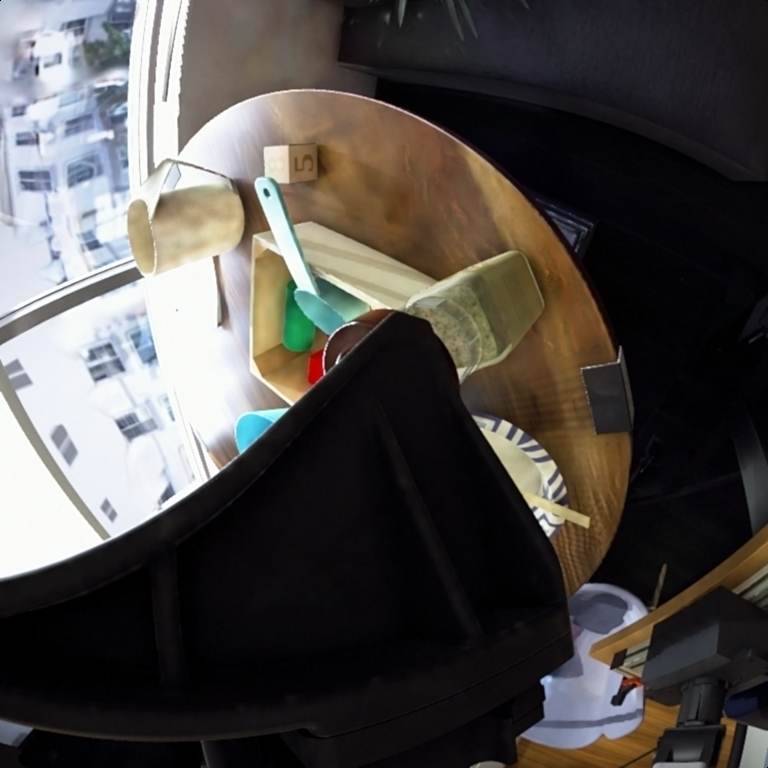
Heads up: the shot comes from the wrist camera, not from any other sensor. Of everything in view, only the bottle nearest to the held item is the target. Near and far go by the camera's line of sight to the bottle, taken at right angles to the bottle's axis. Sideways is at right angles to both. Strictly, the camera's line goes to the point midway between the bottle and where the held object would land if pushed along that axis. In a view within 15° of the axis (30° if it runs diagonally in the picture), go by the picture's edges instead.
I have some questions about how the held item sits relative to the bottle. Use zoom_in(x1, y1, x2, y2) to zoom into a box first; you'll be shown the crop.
zoom_in(300, 190, 590, 480)
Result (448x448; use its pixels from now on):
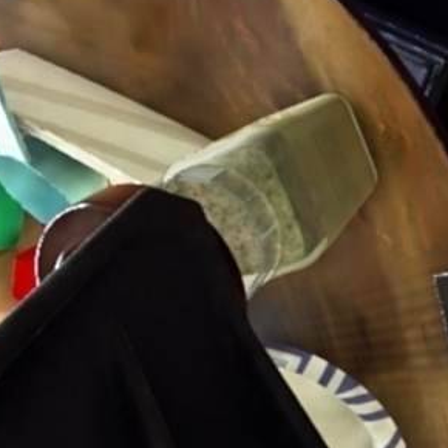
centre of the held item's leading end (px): (150, 284)
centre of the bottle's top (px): (197, 245)
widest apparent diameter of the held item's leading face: 214 px
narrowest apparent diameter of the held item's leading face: 152 px
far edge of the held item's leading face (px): (97, 325)
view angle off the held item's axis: 44.7°
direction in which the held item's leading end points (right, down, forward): [0.58, -0.45, 0.68]
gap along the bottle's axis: 33.8 mm
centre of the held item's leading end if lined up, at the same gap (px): (123, 302)
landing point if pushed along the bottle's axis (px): (223, 227)
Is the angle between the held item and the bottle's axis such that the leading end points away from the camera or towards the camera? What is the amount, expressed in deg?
towards, 1.0°
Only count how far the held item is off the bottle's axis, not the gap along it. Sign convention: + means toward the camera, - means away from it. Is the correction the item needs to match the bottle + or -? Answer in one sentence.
The correction is -.
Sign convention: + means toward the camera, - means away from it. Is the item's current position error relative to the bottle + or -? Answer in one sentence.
The error is +.
